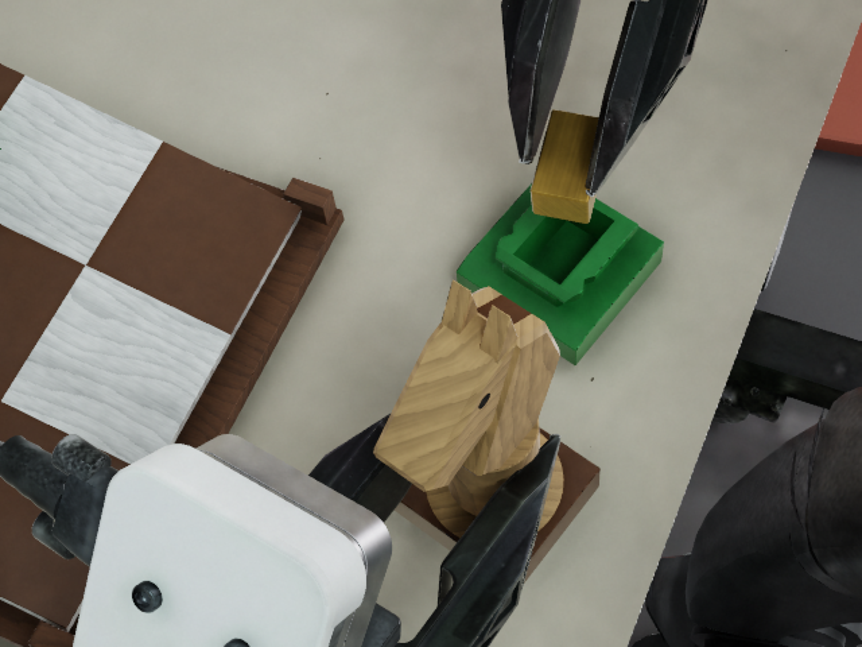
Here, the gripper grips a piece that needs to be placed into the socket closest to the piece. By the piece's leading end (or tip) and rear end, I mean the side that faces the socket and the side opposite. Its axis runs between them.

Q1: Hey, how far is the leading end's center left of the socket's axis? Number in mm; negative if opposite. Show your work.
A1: Leading end at [571, 178], socket at [564, 237]
Gap along the axis ≈ 32.4 mm
Pushed straight in, it lands at [569, 238]
Its miss has a component of 5.5 px right
Scale that way ≈ 3.38 px/mm
Offset = 5.5 / 3.38 = 1.6 mm
Answer: -1.6
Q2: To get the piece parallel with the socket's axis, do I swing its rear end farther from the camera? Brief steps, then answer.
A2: Leading end at [571, 178]
10 mm back along its center line: [570, 161]
If it were straight, that would be at [571, 157]
The difference has a component of 3.8 px closer to the camera
At about 3.07 px/mm, that's 3.8 / 3.07 = 1.2 mm
Its rear end leans asin(1.2 / 10) = 7° that way, so its leading end points farther from the camera
Answer: Yes
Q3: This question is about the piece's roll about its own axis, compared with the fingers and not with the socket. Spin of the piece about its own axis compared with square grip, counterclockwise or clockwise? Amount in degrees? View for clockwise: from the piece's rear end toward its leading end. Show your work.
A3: Across its leading end, its midline runs from [543, 173] to [599, 183]
Square in the fingers, that would run from [544, 169] to [598, 187]
So it's rolled about 8° counterclockwise
Answer: Counterclockwise, 8 deg
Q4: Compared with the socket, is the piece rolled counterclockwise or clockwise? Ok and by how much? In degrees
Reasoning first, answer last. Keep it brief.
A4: Across its leading end, its midline runs from [543, 173] to [599, 183]
Matched to the socket, that would run from [547, 163] to [594, 193]
So it's rolled about 23° counterclockwise
Answer: Counterclockwise, 23 deg
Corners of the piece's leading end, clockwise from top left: [553, 132], [609, 142], [589, 225], [532, 214]
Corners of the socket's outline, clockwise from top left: [567, 191], [615, 220], [560, 285], [512, 254]
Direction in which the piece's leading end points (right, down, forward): [0.12, 0.35, 0.93]
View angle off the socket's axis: 31 deg
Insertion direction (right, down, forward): [0.07, 0.47, 0.88]
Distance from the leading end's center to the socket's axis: 1.7 mm
